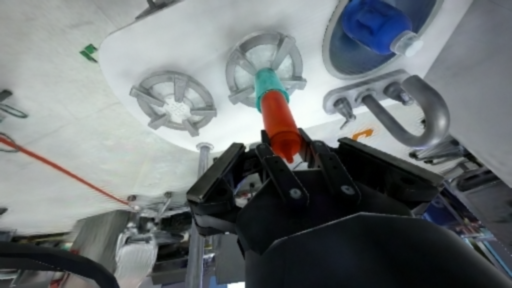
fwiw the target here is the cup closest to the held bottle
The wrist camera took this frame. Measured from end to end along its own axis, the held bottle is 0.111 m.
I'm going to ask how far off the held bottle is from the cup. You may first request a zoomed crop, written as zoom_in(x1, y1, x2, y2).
zoom_in(190, 50, 340, 200)
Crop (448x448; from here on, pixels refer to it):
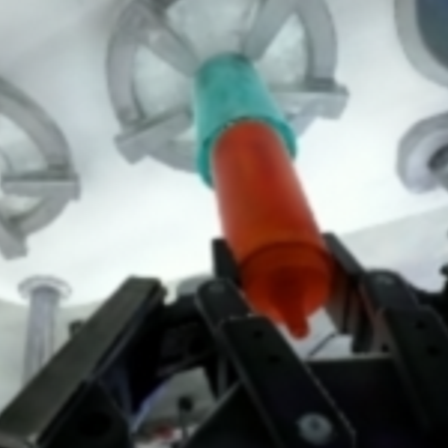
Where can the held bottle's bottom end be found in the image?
(247, 156)
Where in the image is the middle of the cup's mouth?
(247, 160)
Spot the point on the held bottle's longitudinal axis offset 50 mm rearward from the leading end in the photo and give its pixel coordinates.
(264, 215)
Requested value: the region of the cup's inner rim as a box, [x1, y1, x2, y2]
[200, 117, 294, 196]
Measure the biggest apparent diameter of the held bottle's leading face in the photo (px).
78 px
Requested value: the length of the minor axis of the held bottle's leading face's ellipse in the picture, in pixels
69 px
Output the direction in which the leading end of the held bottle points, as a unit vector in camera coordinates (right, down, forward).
[-0.05, -0.66, 0.75]
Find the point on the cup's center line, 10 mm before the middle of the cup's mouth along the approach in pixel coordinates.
(251, 173)
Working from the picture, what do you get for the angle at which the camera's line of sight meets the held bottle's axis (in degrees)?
28°
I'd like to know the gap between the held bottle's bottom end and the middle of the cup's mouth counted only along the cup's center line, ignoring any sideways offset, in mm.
4 mm
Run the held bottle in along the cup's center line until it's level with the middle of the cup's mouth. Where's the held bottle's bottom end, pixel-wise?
(245, 150)
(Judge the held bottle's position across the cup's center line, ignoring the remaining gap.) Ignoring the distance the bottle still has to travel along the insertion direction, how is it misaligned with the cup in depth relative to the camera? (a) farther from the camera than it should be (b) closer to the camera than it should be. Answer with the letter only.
b
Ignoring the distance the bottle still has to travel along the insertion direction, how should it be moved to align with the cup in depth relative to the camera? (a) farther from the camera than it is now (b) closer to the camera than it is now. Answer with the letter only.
a
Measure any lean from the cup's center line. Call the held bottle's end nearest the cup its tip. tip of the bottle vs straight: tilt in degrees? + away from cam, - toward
+12°
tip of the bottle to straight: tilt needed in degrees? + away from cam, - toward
-12°
